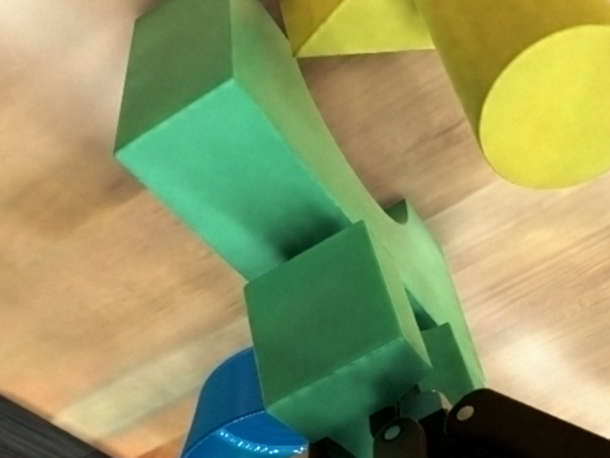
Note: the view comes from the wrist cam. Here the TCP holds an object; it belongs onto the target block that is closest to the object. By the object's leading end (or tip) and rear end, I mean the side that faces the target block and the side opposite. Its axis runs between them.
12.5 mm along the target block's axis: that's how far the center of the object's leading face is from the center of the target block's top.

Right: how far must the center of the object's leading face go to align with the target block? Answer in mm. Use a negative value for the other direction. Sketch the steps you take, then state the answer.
Leading end at (366, 320), target block at (337, 293)
Gap along the axis ≈ 12.5 mm
Pushed straight on, it lands at (360, 290)
Its miss has a component of 23.1 px right
Scale that way ≈ 3.27 px/mm
Offset = 23.1 / 3.27 = 7.1 mm
Final answer: -7.1

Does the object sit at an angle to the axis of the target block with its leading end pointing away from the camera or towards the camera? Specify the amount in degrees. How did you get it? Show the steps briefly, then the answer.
Leading end at (366, 320)
20 mm back along its center line: (383, 375)
If it were straight, that would be at (377, 373)
The difference has a component of 3.9 px away from the camera
At about 2.23 px/mm, that's 3.9 / 2.23 = 1.7 mm
Its rear end leans asin(1.7 / 20) = 5° that way, so its leading end points towards the camera
Final answer: towards, 5 degrees

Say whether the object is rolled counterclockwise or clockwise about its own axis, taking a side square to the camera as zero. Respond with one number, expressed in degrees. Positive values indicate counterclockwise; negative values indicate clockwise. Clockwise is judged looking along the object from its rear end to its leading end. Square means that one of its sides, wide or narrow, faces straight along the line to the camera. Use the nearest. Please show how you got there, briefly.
Across its leading end, its midline runs from (312, 349) to (423, 290)
Square to the camera, that would run from (304, 339) to (428, 301)
So it's rolled about 18° counterclockwise
Final answer: +18
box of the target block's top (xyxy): [109, 77, 488, 425]
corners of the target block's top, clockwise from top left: (109, 156), (233, 77), (488, 384), (401, 425)
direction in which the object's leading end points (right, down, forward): [-0.25, -0.72, 0.65]
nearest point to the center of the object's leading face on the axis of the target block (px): (342, 324)
